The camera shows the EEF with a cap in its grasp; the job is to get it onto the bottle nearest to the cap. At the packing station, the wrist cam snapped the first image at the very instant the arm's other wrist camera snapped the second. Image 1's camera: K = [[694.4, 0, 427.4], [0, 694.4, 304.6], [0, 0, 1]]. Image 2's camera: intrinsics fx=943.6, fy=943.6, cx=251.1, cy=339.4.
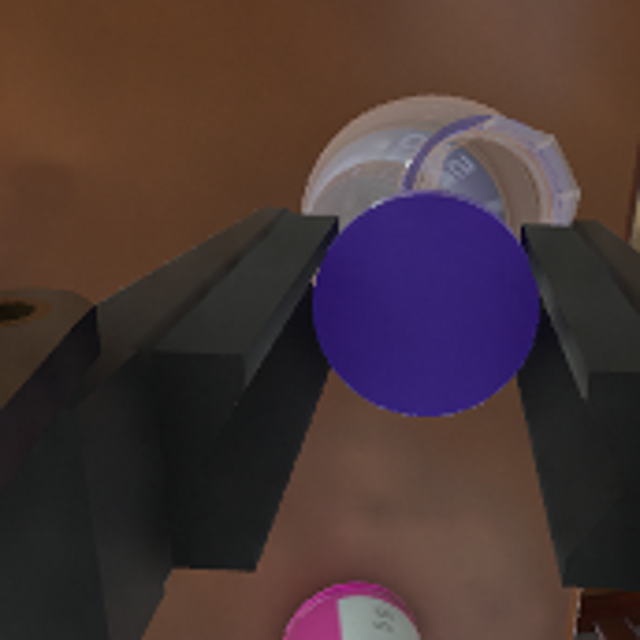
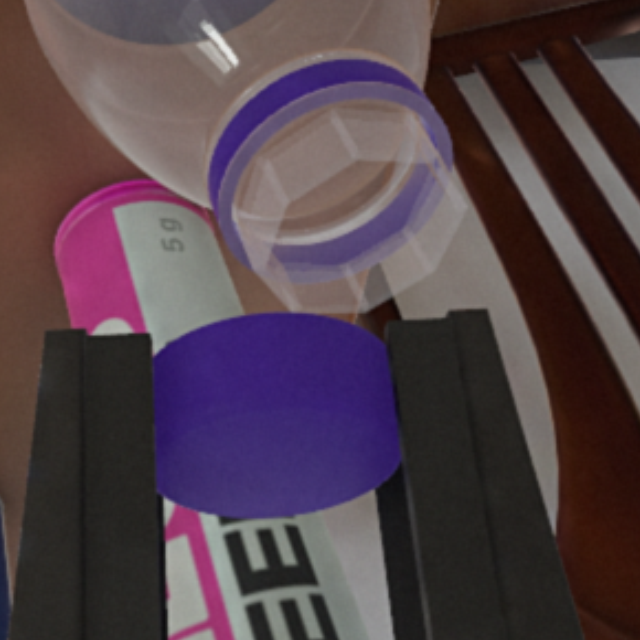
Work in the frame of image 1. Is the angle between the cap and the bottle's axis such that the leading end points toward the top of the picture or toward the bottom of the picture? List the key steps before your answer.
Leading end at (427, 296)
10 mm back along its center line: (425, 308)
If it were straight, that would be at (440, 298)
The difference has a component of 9.4 px toward the bottom of the picture
At about 7.11 px/mm, that's 9.4 / 7.11 = 1.3 mm
Its back end leans asin(1.3 / 10) = 7° that way, so its leading end points toward the top of the picture
Answer: Up

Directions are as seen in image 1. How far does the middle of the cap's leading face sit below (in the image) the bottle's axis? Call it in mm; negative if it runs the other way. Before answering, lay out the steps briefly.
Leading end at (427, 296), bottle at (503, 198)
Gap along the axis ≈ 6.3 mm
Pushed straight on, it lands at (420, 294)
Its miss has a component of 96.2 px toward the bottom of the picture
Scale that way ≈ 6.09 px/mm
Offset = 96.2 / 6.09 = 15.8 mm
Answer: 15.8
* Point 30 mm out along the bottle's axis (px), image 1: (574, 174)
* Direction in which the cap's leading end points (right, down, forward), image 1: [0.02, -0.18, 0.98]
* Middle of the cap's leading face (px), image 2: (267, 385)
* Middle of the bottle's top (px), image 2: (362, 238)
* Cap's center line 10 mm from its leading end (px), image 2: (274, 455)
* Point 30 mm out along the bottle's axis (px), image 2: (465, 431)
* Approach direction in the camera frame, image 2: [-0.27, -0.72, 0.64]
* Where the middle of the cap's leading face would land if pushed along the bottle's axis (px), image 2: (253, 349)
